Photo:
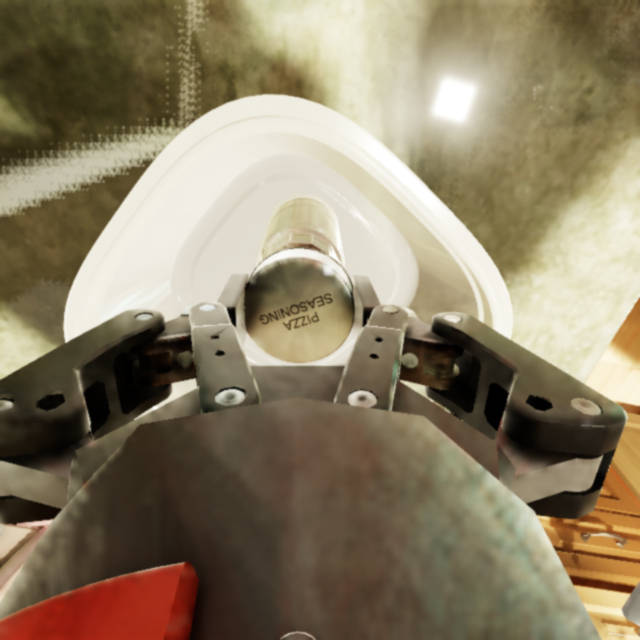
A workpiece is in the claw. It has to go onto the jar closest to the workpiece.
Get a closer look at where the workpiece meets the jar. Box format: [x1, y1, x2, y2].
[180, 200, 380, 400]
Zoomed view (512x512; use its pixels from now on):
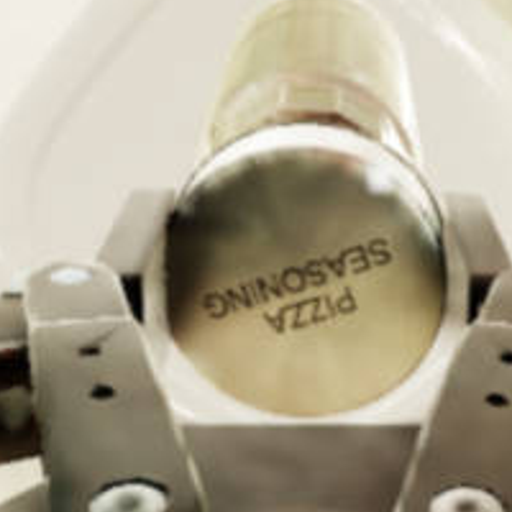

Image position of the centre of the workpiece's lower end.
(308, 256)

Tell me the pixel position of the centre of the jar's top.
(304, 206)

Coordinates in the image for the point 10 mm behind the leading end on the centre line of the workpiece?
(303, 278)

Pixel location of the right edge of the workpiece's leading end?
(447, 270)

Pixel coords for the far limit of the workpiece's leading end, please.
(296, 382)

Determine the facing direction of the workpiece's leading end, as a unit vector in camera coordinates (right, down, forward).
[0.02, -0.38, 0.93]

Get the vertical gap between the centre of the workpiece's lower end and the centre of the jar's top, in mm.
15.2

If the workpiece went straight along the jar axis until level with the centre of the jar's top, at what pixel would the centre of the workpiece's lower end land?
(310, 219)

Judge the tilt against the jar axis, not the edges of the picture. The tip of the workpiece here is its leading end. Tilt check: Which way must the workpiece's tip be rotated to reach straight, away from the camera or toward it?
The tip must be rotated 5° toward the camera.

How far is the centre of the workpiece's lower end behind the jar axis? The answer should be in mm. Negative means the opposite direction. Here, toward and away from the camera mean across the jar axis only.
2.2

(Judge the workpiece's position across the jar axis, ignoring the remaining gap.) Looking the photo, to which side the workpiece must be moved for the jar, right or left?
Left
